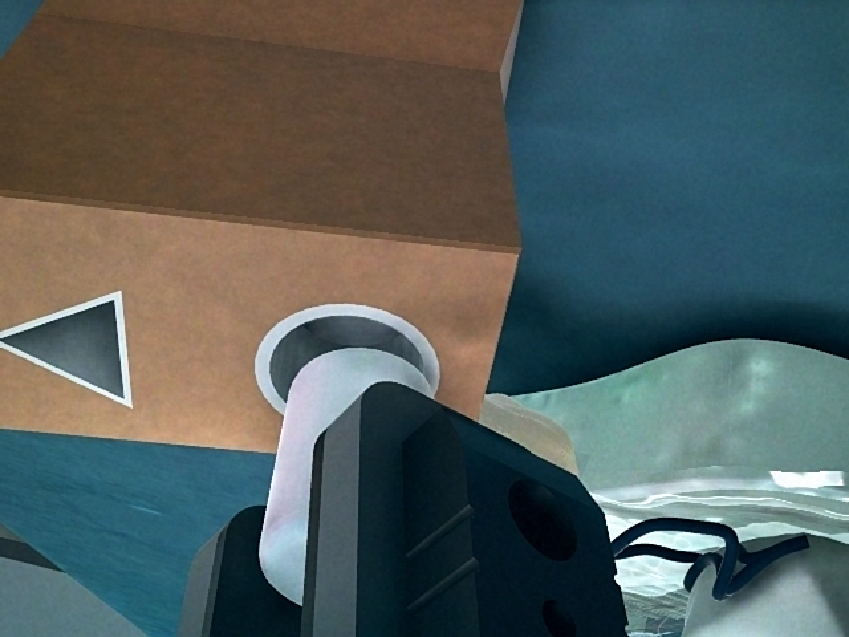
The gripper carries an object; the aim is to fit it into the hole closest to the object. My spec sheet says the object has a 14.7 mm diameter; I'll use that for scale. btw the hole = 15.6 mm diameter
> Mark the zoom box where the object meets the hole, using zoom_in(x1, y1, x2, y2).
zoom_in(190, 290, 480, 580)
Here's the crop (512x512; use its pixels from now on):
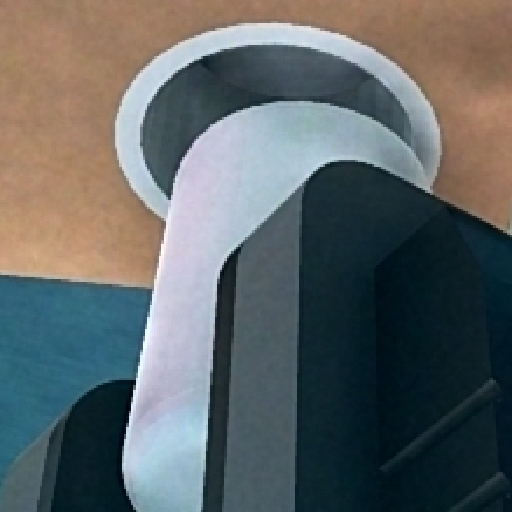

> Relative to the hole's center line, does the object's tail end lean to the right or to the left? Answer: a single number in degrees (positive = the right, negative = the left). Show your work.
Leading end at (305, 186)
10 mm back along its center line: (290, 319)
If it were straight, that would be at (295, 321)
The difference has a component of 4.8 px to the left
At about 18.85 px/mm, that's 4.8 / 18.85 = 0.3 mm
Its tail end leans asin(0.3 / 10) = 2° that way, so its leading end points to the right
Final answer: -2

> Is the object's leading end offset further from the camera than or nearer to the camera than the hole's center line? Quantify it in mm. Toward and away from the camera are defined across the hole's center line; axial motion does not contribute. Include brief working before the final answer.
Leading end at (305, 186), hole at (278, 148)
Gap along the axis ≈ 0.7 mm
Pushed straight in, it lands at (305, 177)
Its miss has a component of 27.3 px further from the camera
Scale that way ≈ 12.38 px/mm
Offset = 27.3 / 12.38 = 2.2 mm
Final answer: further, 2.2 mm

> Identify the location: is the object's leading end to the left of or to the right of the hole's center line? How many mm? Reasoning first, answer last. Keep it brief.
Leading end at (305, 186), hole at (278, 148)
Gap along the axis ≈ 0.7 mm
Pushed straight in, it lands at (305, 177)
Its miss has a component of 29.7 px to the right
Scale that way ≈ 17.41 px/mm
Offset = 29.7 / 17.41 = 1.7 mm
Final answer: right, 1.7 mm
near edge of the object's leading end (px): (313, 90)
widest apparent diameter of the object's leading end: 257 px
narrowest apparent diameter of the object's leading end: 181 px
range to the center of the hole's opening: 9.5 cm
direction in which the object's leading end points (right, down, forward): [0.03, -0.65, 0.76]
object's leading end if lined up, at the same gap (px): (277, 156)
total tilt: 2°
